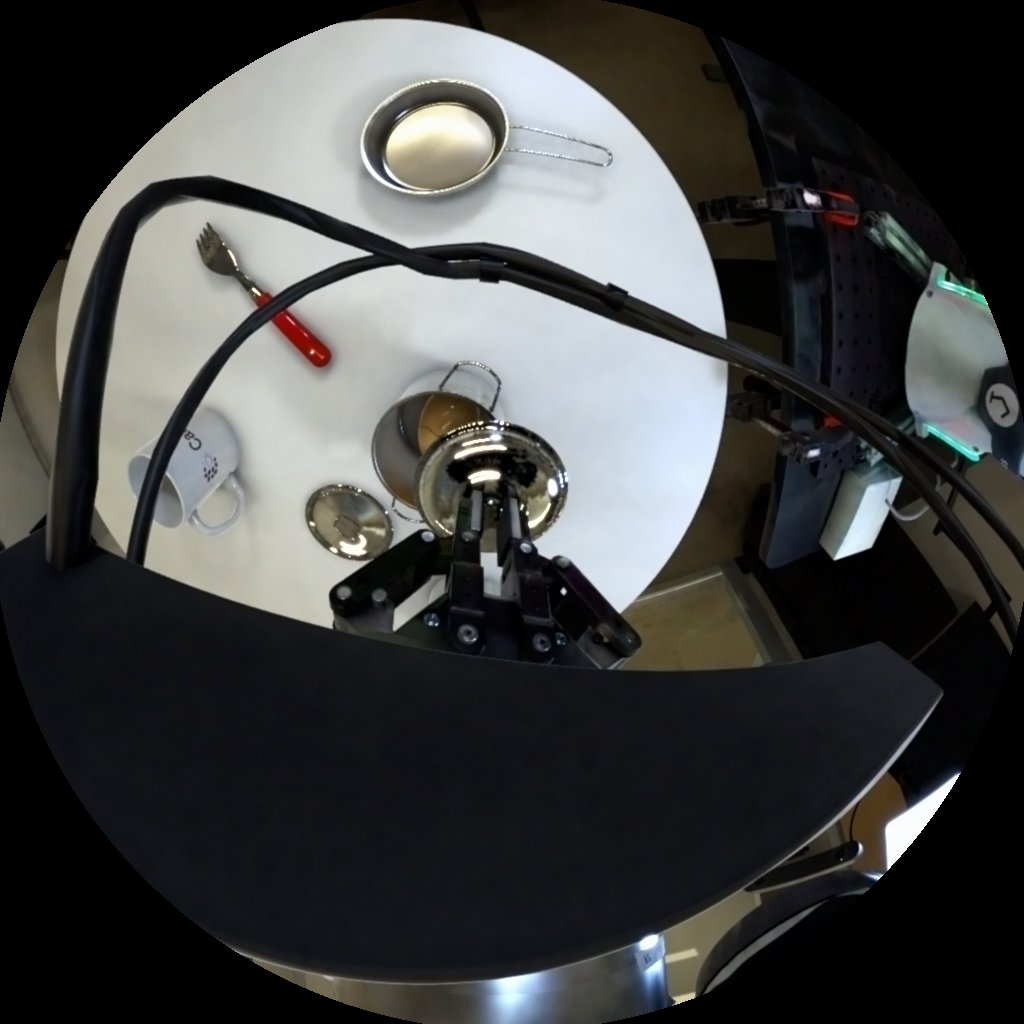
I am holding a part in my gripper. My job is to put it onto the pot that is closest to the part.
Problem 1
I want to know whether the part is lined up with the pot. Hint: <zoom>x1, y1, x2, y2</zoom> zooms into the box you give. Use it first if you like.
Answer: <zoom>350, 300, 750, 700</zoom>
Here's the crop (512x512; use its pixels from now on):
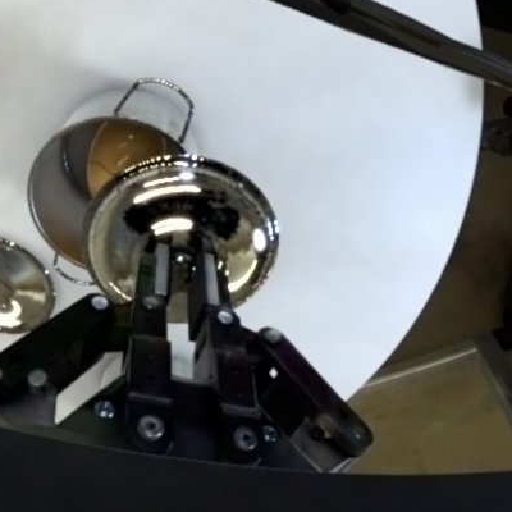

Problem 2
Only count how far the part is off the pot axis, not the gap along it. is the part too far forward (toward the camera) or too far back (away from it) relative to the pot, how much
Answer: too far back, 3.7 mm

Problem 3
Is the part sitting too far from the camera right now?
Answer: Yes

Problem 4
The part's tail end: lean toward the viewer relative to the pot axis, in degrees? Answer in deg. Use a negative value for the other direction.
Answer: 1

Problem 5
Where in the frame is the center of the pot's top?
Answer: [113, 203]

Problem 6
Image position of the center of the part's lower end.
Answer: [179, 248]

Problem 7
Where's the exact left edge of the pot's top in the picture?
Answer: [26, 192]

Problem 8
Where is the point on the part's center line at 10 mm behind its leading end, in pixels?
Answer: [179, 260]

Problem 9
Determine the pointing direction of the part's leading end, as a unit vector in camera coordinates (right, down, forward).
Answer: [-0.05, -0.58, 0.81]

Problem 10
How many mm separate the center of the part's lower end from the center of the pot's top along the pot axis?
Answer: 28.7 mm

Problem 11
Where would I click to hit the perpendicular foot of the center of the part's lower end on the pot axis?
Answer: [105, 231]

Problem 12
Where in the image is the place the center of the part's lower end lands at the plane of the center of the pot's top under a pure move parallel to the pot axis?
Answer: [180, 218]
